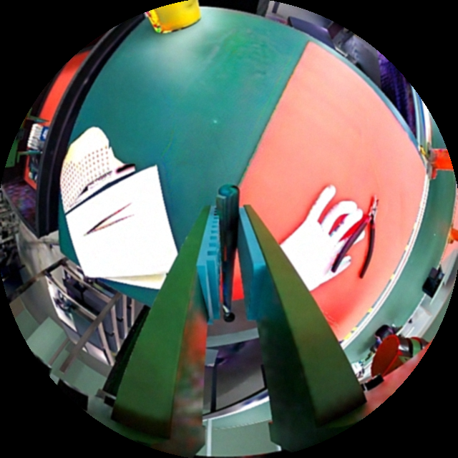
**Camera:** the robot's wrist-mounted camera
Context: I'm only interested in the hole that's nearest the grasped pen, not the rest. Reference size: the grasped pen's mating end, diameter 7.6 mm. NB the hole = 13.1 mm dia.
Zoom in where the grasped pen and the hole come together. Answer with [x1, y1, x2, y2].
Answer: [180, 260, 280, 360]
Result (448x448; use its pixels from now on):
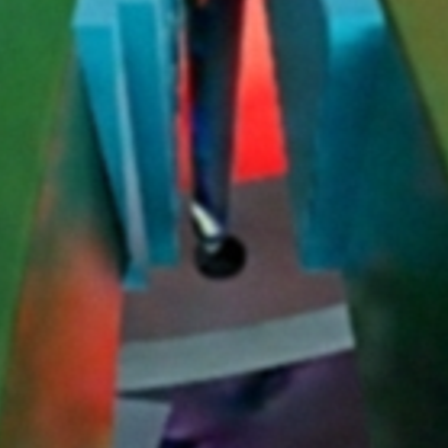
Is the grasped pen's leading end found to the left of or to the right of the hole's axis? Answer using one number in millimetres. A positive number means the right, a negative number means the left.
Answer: -2
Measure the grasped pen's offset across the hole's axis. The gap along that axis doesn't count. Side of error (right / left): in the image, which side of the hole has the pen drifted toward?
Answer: Left
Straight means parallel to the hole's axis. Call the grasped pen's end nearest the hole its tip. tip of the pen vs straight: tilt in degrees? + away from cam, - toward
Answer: +7°
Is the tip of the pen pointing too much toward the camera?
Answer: No
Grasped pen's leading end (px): (211, 249)
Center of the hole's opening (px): (219, 256)
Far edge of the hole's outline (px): (218, 233)
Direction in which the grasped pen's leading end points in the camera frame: [-0.01, 0.76, 0.65]
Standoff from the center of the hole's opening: 4 mm
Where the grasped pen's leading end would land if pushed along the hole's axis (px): (211, 256)
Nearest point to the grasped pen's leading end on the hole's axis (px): (219, 249)
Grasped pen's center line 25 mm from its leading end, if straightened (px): (209, 199)
